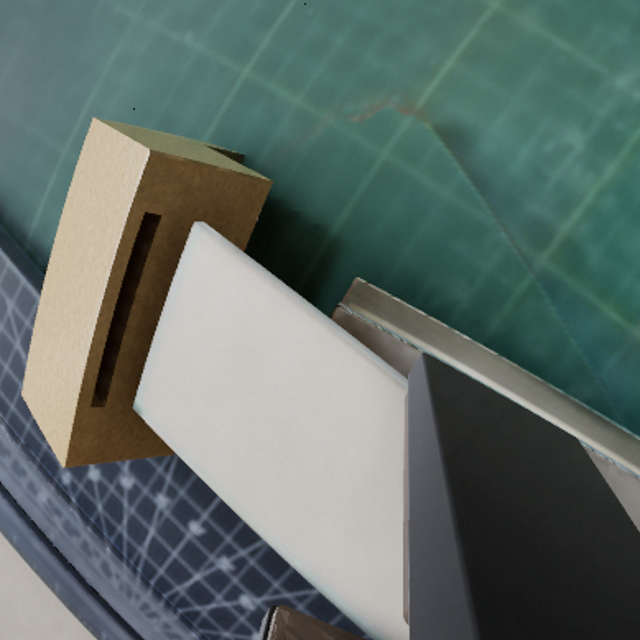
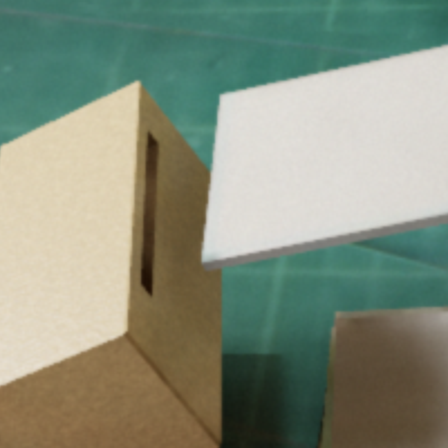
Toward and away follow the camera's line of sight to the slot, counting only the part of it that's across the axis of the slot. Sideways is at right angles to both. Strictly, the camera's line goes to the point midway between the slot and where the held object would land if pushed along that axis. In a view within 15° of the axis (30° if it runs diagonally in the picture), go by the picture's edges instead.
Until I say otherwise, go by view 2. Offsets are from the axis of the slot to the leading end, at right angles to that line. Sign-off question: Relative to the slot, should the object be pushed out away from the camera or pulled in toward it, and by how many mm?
In toward the camera, 5 mm
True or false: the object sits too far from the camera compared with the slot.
True
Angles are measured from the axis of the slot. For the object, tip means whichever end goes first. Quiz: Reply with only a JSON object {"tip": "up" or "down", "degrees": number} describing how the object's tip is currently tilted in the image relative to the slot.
{"tip": "up", "degrees": 11.7}
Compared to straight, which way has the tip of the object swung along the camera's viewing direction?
Toward the camera
